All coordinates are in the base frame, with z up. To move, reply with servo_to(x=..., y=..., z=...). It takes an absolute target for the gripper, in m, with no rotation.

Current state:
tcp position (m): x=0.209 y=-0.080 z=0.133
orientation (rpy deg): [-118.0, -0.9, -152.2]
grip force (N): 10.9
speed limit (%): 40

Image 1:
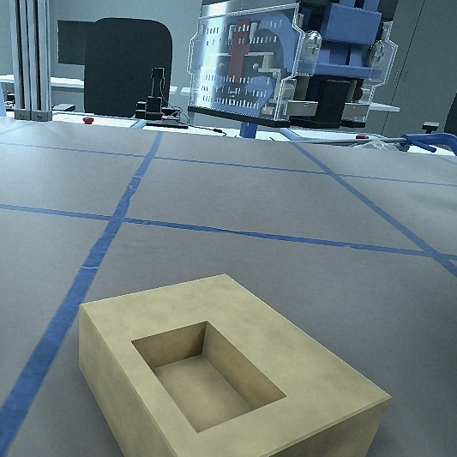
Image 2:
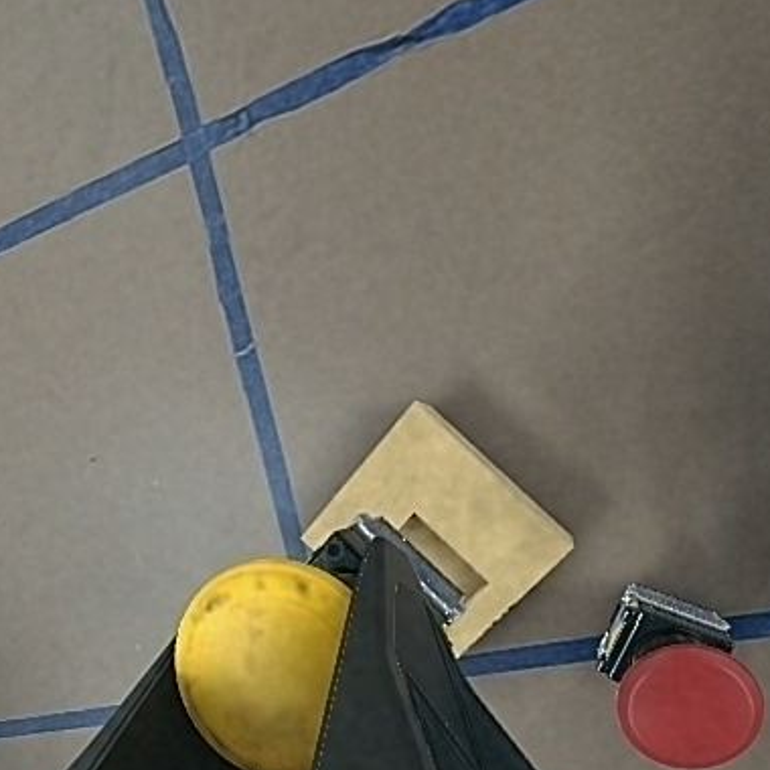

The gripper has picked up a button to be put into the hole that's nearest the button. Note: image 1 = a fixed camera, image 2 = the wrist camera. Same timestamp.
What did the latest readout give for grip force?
10.9 N
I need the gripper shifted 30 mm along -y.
servo_to(x=0.209, y=-0.110, z=0.133)
